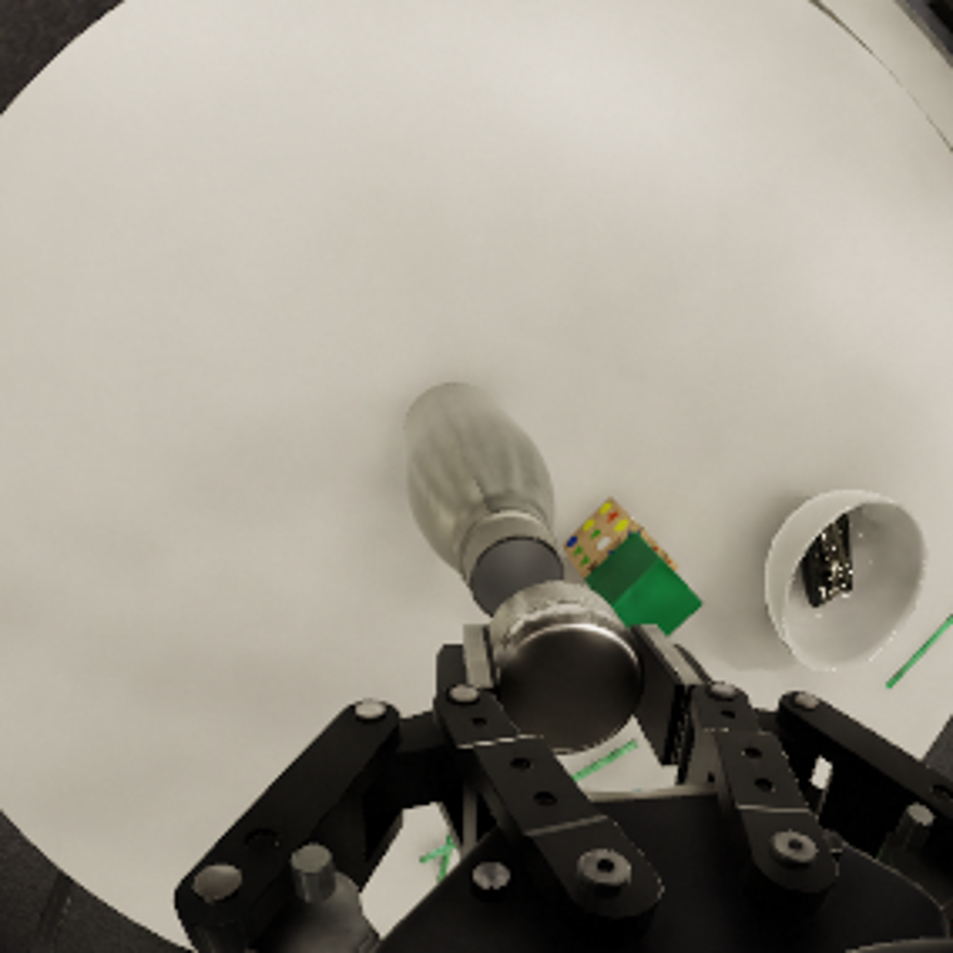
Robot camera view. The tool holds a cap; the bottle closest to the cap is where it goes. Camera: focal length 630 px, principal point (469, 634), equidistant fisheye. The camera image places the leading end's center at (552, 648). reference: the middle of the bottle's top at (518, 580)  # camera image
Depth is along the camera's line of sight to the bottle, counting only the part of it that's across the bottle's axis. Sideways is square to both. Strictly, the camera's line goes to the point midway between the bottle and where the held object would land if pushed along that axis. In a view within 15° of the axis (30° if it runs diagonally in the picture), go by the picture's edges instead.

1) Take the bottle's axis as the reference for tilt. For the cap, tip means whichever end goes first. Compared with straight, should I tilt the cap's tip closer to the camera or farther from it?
Closer to the camera.

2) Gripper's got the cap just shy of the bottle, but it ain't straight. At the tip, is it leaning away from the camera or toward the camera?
Away

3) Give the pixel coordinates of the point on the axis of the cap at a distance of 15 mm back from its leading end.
(562, 671)

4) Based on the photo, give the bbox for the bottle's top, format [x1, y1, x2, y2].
[470, 535, 564, 622]

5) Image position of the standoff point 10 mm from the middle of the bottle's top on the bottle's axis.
(523, 593)

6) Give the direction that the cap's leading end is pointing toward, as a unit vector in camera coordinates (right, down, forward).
[-0.06, -0.37, 0.93]

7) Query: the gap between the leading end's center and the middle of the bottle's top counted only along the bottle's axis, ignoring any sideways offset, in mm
41.4

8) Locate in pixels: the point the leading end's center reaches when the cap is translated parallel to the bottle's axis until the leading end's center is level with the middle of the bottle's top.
(523, 583)

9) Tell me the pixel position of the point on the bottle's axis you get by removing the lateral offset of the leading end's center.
(545, 645)

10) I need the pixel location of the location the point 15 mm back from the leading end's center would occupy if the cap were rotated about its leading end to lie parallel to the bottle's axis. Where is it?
(565, 678)
